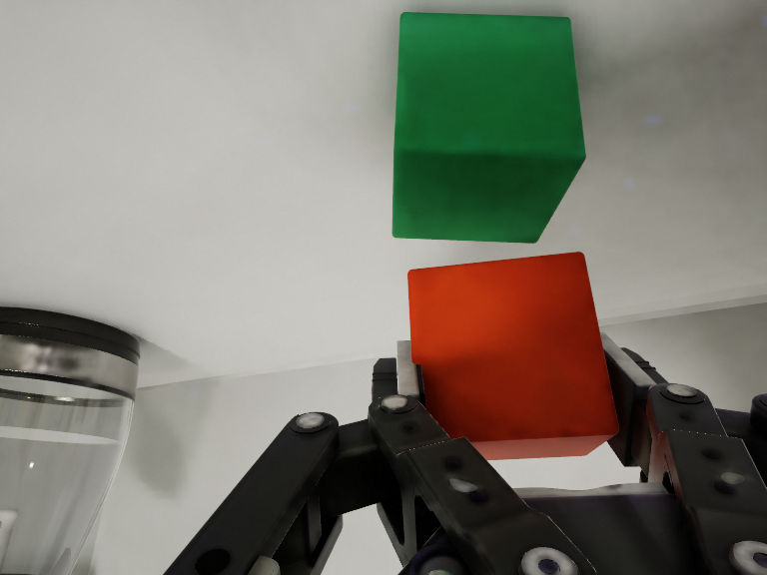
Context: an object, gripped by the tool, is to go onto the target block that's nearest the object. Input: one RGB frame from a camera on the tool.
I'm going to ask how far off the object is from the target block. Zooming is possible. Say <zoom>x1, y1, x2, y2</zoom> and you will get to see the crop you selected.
<zoom>307, 90, 767, 550</zoom>
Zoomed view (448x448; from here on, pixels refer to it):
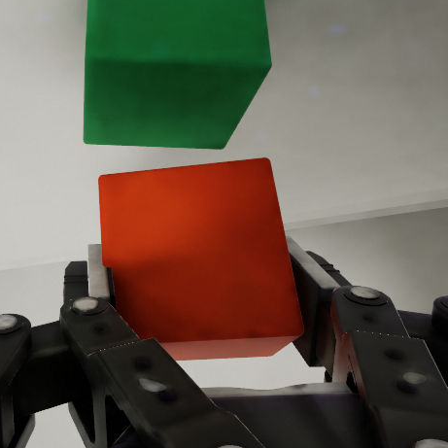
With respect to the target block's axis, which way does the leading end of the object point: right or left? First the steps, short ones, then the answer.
Leading end at [181, 197]
30 mm back along its center line: [192, 286]
If it were straight, that would be at [184, 286]
The difference has a component of 7.8 px right
At about 3.29 px/mm, that's 7.8 / 3.29 = 2.4 mm
Its tail end leans asin(2.4 / 30) = 5° that way, so its leading end points left
Answer: Left
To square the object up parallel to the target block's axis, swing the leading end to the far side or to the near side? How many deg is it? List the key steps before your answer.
Leading end at [181, 197]
30 mm back along its center line: [192, 286]
If it were straight, that would be at [184, 286]
The difference has a component of 0.5 px to the near side
At about 0.67 px/mm, that's 0.5 / 0.67 = 0.7 mm
Its tail end leans asin(0.7 / 30) = 1° that way, so its leading end points to the far side
Answer: 1 deg to the near side
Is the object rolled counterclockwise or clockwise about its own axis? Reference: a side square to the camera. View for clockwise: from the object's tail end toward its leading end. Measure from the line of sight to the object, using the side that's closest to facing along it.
Clockwise
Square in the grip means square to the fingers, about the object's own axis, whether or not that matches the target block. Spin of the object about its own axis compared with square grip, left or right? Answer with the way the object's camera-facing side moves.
Left
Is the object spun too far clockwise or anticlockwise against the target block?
anticlockwise
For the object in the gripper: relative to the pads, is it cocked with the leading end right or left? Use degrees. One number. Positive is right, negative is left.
0
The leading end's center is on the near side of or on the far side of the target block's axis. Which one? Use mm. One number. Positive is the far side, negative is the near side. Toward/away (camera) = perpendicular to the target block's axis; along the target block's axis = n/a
24.0
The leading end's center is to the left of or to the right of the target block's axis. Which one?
Right
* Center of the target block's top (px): [164, 112]
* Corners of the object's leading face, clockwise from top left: [97, 173], [270, 154], [249, 216], [116, 228]
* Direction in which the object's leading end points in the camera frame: [-0.03, -0.91, 0.40]
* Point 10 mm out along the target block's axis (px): [164, 141]
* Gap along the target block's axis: 18.7 mm
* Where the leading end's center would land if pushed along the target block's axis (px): [180, 146]
